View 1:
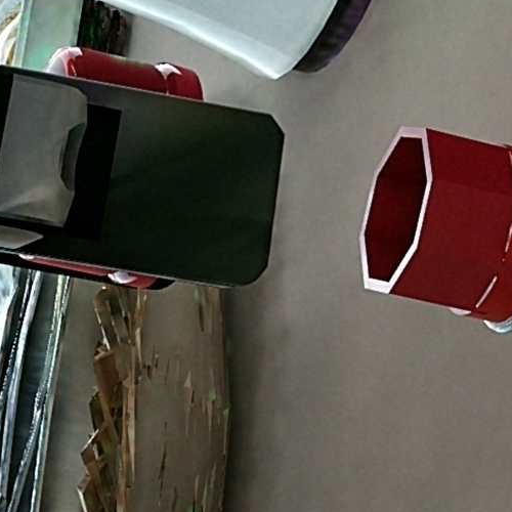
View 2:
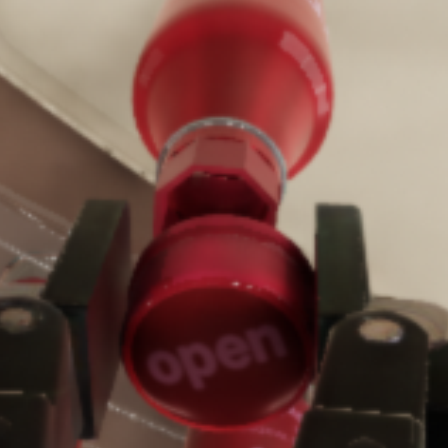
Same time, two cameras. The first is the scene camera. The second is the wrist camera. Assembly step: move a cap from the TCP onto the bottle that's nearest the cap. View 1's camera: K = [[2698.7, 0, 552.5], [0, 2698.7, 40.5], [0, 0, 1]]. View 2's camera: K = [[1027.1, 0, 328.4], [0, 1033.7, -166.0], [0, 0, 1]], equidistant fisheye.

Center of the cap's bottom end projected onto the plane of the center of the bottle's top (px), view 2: (233, 209)
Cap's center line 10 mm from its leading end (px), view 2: (220, 331)
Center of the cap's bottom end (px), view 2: (224, 297)
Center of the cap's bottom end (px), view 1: (164, 177)
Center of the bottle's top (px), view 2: (214, 221)
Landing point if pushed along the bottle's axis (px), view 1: (381, 228)
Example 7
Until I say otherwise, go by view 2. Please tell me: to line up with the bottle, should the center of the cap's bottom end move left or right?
Left
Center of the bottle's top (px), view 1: (394, 208)
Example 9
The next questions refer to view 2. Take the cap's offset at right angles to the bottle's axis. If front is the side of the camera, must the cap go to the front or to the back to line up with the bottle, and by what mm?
To the back, 3.0 mm.
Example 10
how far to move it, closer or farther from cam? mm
farther, 3.0 mm
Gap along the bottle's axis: 30.9 mm
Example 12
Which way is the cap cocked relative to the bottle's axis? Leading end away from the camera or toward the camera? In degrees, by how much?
1 degree away
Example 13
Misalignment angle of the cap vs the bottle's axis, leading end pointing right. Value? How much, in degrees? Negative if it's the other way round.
0
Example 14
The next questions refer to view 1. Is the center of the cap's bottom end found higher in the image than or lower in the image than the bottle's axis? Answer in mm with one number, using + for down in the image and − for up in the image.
2.9
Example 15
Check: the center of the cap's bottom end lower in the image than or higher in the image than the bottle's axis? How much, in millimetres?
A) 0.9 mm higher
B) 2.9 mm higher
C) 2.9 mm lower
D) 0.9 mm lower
C
